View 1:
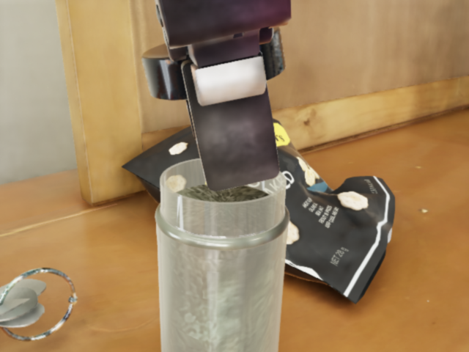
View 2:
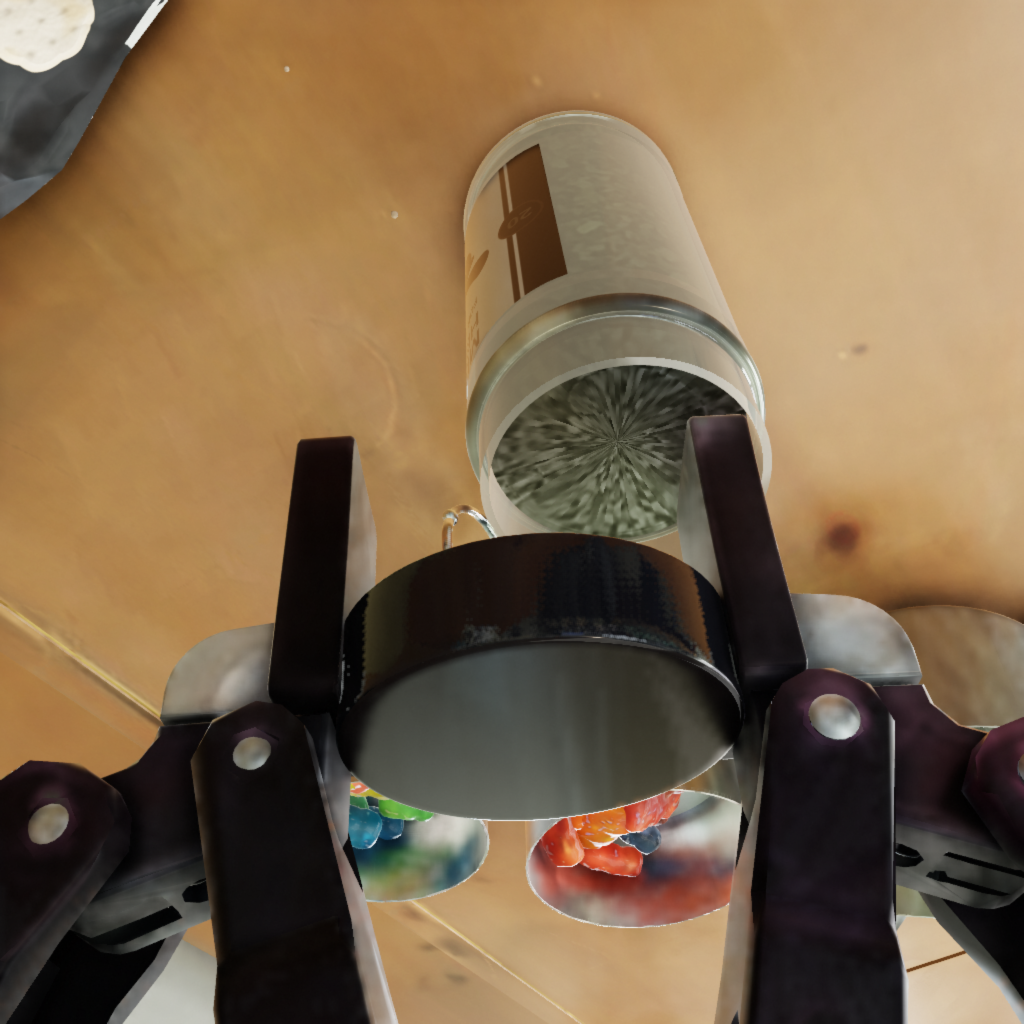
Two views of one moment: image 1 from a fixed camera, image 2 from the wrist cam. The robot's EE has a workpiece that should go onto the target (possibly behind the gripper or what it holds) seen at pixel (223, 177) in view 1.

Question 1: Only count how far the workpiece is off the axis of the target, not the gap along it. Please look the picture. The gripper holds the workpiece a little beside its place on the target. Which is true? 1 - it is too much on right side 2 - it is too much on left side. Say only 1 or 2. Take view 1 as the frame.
2
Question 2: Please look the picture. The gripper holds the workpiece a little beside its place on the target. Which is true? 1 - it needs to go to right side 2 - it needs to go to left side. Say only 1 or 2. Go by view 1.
1
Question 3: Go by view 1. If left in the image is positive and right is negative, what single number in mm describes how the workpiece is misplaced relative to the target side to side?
+2.4 mm
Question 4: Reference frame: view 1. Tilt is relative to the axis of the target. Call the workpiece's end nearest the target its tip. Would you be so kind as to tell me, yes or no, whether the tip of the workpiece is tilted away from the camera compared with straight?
Yes
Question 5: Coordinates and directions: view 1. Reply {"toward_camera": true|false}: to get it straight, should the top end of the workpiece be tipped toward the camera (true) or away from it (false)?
{"toward_camera": false}
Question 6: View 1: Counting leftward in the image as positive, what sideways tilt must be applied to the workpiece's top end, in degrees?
-12°
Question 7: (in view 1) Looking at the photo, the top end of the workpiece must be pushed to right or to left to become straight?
right
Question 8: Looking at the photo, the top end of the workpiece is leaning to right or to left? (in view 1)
left
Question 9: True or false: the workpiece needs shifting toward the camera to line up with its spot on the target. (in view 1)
True
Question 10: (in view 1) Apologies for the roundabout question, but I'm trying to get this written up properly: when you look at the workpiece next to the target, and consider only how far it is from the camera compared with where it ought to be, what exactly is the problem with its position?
It's too far from the camera
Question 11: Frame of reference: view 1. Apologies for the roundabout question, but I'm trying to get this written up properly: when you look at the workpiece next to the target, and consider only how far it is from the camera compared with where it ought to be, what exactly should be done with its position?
Move it closer to the camera
